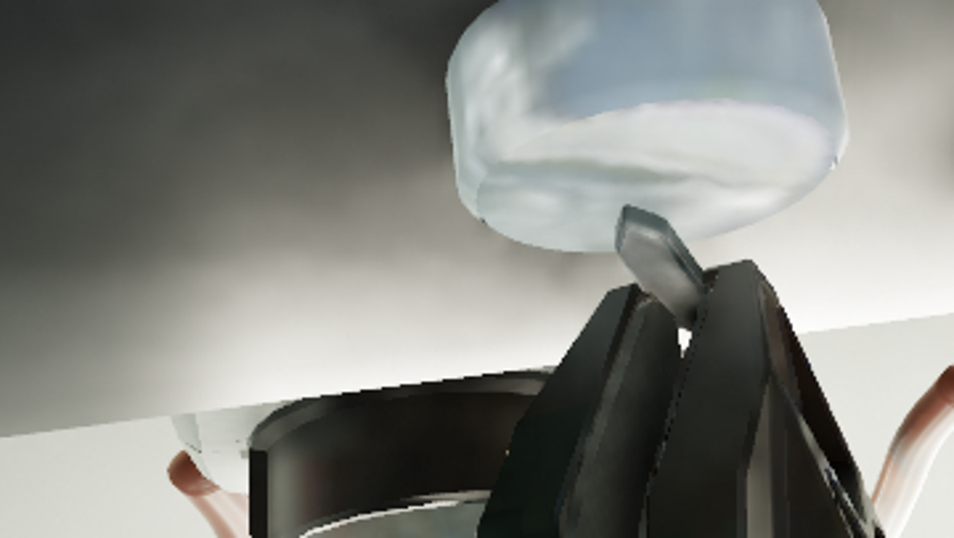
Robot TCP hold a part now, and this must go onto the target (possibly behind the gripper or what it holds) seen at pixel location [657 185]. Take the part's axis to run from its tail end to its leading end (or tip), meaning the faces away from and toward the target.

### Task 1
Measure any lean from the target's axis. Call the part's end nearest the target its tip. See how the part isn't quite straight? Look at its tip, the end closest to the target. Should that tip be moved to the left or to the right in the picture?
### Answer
Left
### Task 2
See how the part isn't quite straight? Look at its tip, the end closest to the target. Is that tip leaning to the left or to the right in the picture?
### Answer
Right
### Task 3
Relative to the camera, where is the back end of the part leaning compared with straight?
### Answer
Toward the camera
